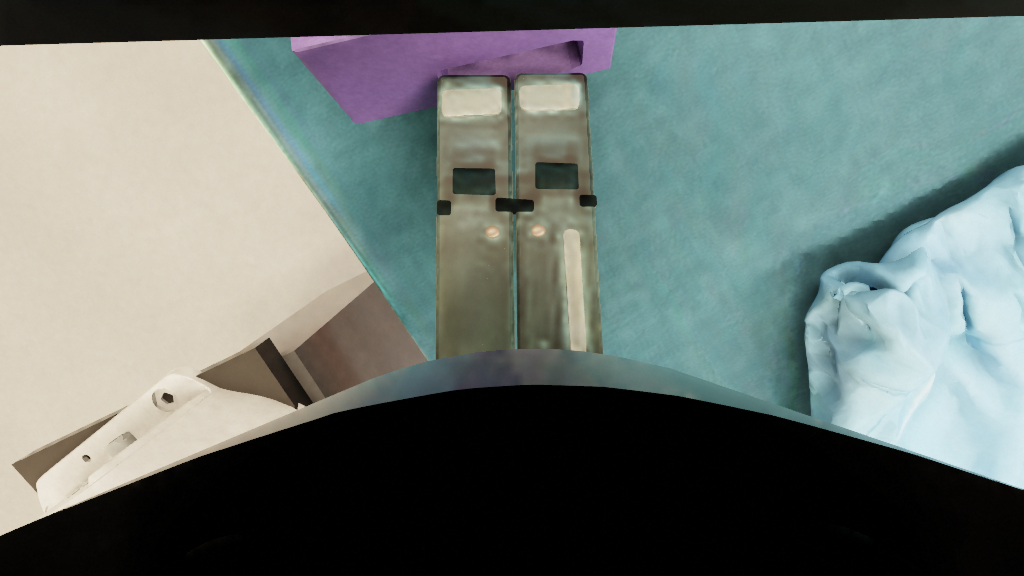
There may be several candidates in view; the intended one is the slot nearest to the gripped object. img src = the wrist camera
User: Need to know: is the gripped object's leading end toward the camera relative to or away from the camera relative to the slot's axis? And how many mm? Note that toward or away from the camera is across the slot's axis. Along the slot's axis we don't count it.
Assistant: toward, 2 mm
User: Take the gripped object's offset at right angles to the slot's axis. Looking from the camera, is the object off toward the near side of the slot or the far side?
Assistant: Near side
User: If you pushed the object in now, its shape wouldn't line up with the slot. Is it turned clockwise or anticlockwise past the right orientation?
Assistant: It's turned clockwise past it.
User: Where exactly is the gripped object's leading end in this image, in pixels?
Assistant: (512, 83)
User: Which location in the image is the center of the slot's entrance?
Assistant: (511, 69)
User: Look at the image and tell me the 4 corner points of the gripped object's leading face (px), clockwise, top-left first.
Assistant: (438, 72), (586, 70), (580, 93), (444, 95)
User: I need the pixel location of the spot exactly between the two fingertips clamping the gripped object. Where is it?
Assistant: (521, 431)
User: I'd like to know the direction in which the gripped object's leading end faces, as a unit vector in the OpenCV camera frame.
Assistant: [-0.01, -0.98, 0.17]
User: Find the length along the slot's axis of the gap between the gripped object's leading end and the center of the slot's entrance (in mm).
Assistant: 8 mm
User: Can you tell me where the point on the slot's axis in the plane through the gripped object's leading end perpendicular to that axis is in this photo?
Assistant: (514, 86)
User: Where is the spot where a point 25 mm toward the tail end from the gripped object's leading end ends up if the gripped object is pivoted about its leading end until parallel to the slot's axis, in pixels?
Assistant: (523, 141)
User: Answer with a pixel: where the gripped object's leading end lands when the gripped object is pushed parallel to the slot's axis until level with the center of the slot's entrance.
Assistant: (509, 65)
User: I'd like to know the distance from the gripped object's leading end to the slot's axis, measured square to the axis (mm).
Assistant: 3 mm
